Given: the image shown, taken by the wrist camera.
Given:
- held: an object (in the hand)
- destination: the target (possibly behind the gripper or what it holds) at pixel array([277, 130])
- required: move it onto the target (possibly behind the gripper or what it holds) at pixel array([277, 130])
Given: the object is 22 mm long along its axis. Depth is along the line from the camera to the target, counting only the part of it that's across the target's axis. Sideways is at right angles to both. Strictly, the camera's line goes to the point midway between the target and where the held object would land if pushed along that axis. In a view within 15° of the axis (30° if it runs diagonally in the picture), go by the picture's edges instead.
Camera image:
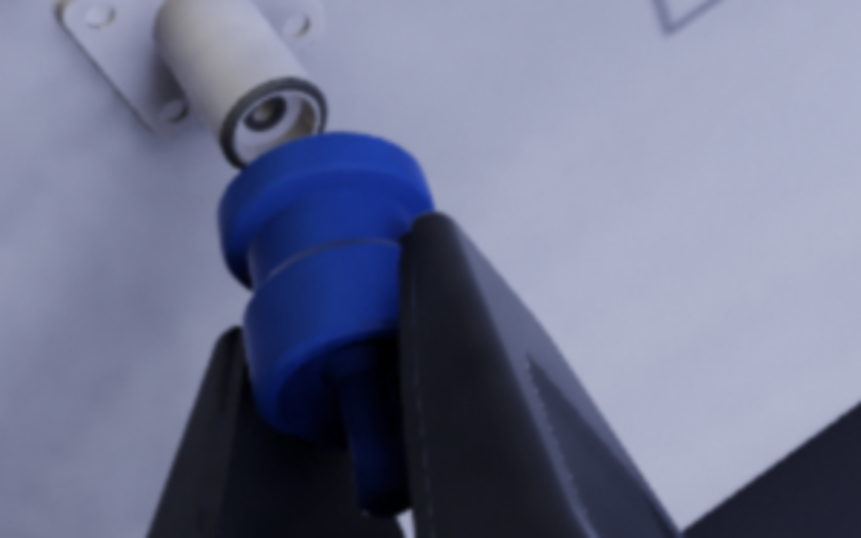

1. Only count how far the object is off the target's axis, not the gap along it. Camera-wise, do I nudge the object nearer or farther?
farther
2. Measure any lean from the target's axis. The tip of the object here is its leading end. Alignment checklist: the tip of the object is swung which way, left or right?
right
